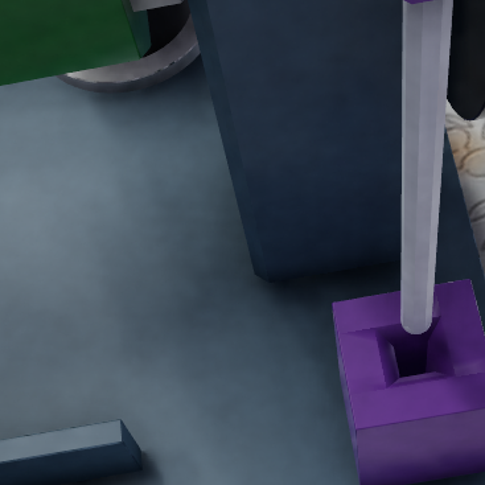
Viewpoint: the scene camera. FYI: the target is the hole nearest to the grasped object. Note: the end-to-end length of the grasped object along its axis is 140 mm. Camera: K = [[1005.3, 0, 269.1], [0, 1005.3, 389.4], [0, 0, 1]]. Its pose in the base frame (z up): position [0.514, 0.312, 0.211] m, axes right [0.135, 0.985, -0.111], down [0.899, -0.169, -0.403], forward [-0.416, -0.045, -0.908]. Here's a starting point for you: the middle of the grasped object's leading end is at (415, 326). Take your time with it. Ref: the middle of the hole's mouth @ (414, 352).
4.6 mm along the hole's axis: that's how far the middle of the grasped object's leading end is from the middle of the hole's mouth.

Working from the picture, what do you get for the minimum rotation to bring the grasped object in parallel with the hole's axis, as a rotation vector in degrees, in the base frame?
[0, 0, 0]

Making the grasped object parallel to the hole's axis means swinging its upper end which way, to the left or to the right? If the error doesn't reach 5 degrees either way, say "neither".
neither

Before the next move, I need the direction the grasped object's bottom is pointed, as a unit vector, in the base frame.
[-0.01, 0.01, -1.00]

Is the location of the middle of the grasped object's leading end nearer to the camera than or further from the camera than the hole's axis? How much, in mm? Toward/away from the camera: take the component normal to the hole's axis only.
further, 2.9 mm

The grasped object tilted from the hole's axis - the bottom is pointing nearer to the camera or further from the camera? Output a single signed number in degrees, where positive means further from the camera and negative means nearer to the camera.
+1
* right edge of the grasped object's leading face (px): (429, 326)
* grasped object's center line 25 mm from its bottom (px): (418, 252)
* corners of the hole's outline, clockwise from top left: (377, 330), (439, 319), (452, 374), (389, 385)
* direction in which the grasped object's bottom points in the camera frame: [0.12, 0.39, 0.91]
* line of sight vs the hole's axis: 26 degrees
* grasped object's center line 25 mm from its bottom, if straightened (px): (419, 251)
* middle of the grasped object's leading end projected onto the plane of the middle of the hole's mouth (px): (415, 337)
